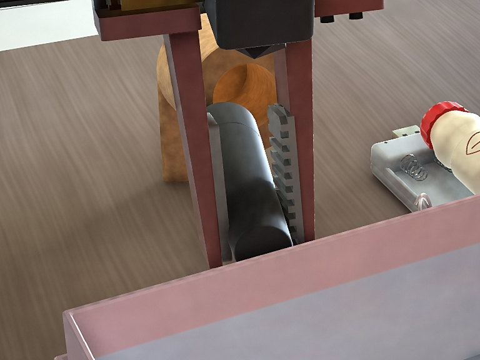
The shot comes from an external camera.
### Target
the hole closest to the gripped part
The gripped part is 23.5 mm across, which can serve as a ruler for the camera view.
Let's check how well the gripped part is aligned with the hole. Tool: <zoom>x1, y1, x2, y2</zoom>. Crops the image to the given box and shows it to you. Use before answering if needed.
<zoom>80, 80, 350, 350</zoom>
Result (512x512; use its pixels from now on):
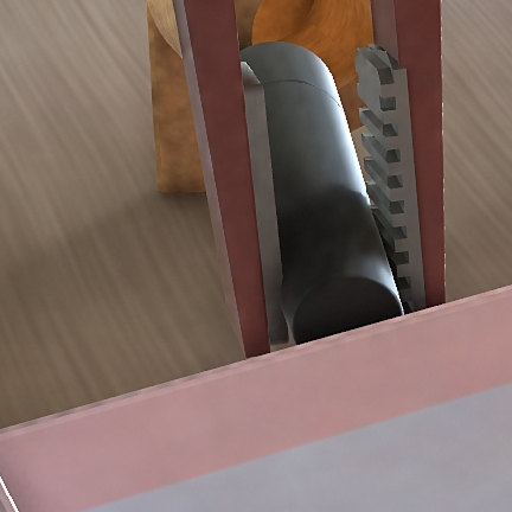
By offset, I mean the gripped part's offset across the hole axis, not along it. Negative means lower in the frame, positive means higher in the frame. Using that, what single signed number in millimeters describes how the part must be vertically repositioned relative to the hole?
+9.4 mm
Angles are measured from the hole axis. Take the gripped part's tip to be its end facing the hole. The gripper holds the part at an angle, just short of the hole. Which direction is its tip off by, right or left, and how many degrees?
Right, 8 degrees
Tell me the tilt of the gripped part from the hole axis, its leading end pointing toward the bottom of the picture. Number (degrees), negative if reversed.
-7
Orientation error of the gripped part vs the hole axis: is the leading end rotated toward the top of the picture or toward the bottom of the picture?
up
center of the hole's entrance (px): (315, 32)
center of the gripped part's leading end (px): (271, 99)
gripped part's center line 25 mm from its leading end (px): (291, 157)
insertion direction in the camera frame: [-0.28, -0.31, 0.91]
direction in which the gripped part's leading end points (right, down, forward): [-0.15, -0.43, 0.89]
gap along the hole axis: 9.1 mm
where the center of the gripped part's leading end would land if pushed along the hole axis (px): (257, 86)
